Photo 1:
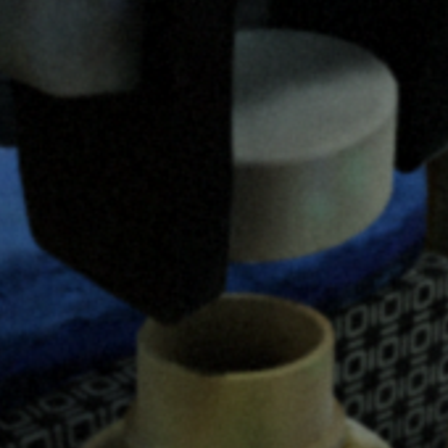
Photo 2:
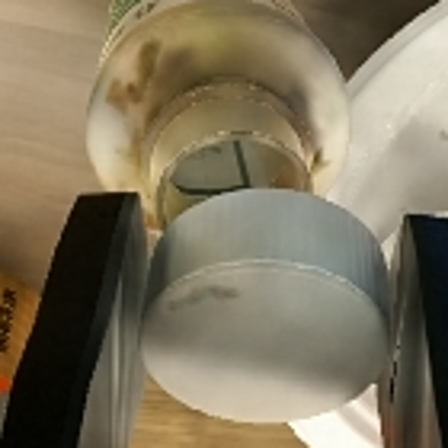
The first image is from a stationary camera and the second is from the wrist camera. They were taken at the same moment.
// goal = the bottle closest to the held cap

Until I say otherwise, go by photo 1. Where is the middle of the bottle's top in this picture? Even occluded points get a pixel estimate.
(233, 331)
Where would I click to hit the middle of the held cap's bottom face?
(253, 187)
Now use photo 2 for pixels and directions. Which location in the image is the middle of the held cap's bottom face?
(267, 280)
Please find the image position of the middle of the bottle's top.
(235, 204)
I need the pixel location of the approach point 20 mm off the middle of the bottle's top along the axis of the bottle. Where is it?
(254, 298)
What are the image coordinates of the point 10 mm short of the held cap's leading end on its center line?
(264, 347)
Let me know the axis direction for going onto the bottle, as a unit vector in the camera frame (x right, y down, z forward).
[-0.13, -0.64, 0.75]
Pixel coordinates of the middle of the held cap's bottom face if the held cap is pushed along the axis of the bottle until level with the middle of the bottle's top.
(250, 208)
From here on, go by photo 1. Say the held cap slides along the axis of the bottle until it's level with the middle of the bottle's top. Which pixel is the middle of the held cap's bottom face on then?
(251, 327)
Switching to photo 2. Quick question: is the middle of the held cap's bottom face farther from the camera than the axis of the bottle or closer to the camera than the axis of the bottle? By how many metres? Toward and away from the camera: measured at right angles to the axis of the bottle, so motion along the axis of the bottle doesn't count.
farther, 0.001 m
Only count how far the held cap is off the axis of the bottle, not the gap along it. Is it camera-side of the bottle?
No.
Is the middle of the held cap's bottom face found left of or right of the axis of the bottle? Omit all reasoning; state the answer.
right
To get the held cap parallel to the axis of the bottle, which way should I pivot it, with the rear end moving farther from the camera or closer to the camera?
closer
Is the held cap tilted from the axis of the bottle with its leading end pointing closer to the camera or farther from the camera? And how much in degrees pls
closer, 6.3 degrees
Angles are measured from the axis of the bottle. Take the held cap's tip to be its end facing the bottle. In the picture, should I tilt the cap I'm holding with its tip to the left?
Yes
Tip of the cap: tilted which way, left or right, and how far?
11.3° to the right
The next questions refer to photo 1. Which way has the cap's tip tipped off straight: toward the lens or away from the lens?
Away from the lens, by 13.0°.
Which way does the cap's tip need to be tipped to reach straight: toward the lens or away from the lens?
Toward the lens, by 13.0°.
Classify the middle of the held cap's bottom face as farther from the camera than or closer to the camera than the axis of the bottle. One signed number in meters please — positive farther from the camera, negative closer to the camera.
0.001
